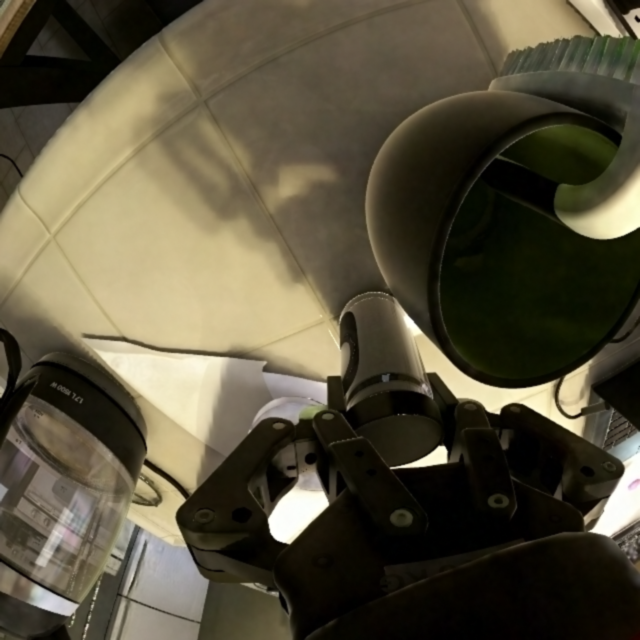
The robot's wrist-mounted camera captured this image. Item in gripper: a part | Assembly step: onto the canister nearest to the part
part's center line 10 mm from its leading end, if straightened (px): (393,440)
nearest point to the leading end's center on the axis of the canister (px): (390,422)
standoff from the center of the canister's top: 6.9 mm

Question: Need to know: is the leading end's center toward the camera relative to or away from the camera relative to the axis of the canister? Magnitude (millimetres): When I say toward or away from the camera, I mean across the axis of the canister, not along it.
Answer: 0.0 mm
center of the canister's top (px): (388,411)
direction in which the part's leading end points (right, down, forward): [0.00, -0.60, 0.80]
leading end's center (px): (390,422)
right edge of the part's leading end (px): (438,412)
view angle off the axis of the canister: 48.9°
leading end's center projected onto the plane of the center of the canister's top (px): (388,411)

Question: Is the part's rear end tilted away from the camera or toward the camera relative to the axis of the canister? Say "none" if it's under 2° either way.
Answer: away

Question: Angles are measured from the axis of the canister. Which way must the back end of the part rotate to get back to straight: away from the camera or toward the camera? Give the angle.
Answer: Toward the camera, 5.0°
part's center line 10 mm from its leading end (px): (393,441)
